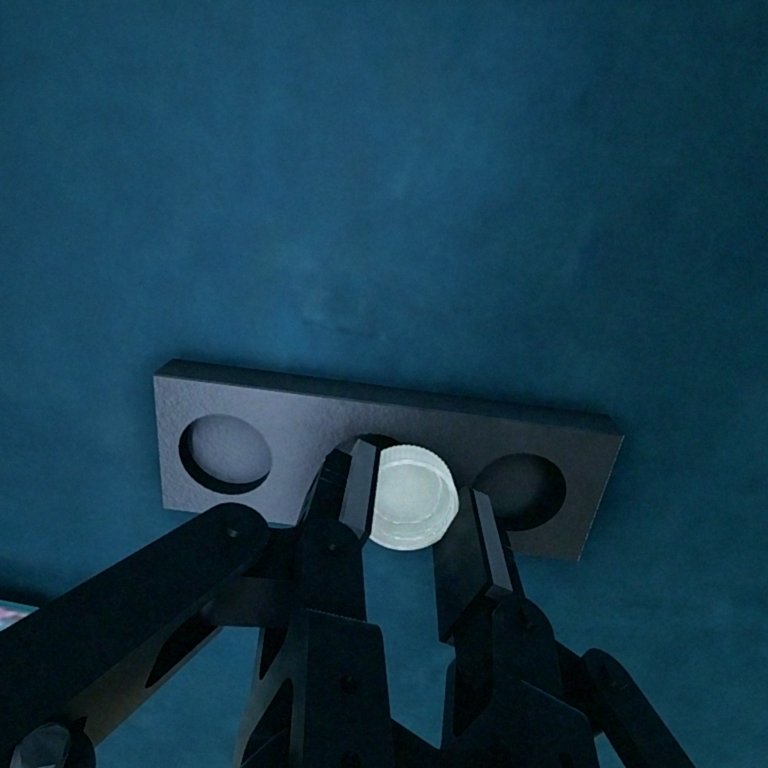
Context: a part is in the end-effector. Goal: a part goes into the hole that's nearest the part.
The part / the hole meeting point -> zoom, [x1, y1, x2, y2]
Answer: [260, 340, 520, 600]
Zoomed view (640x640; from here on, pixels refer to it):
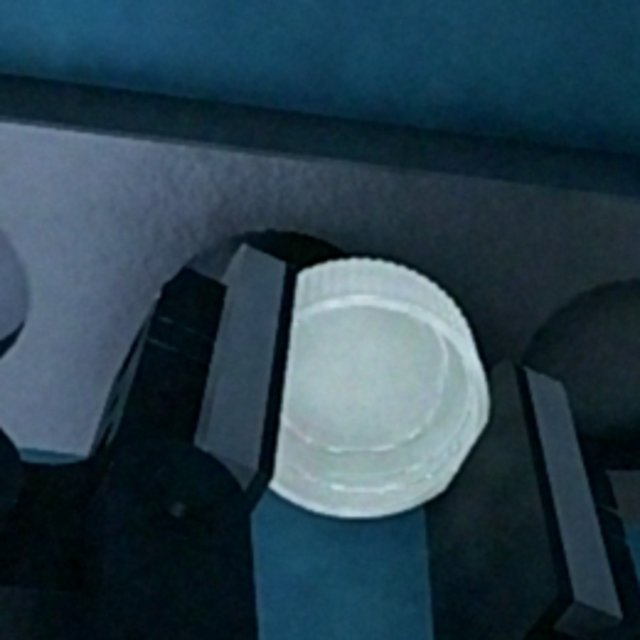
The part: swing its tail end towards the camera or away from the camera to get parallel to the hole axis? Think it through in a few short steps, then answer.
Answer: Leading end at (356, 360)
10 mm back along its center line: (359, 406)
If it were straight, that would be at (355, 411)
The difference has a component of 4.9 px towards the camera
At about 7.06 px/mm, that's 4.9 / 7.06 = 0.7 mm
Its tail end leans asin(0.7 / 10) = 4° that way, so its leading end points away from the camera
So: away
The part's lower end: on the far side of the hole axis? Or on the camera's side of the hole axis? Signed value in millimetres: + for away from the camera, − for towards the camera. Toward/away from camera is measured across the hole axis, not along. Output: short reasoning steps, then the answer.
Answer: Leading end at (356, 360), hole at (275, 332)
Gap along the axis ≈ 6.4 mm
Pushed straight in, it lands at (356, 331)
Its miss has a component of 6.2 px towards the camera
Scale that way ≈ 6.53 px/mm
Offset = 6.2 / 6.53 = 0.9 mm
So: -0.9
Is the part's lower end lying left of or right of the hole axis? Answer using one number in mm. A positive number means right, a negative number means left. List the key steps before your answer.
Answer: Leading end at (356, 360), hole at (275, 332)
Gap along the axis ≈ 6.4 mm
Pushed straight in, it lands at (356, 331)
Its miss has a component of 81.4 px right
Scale that way ≈ 7.73 px/mm
Offset = 81.4 / 7.73 = 10.5 mm
So: 10.5
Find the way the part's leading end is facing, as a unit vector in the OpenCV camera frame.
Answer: [0.01, -0.33, 0.94]
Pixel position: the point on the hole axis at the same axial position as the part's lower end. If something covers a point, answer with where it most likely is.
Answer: (271, 360)
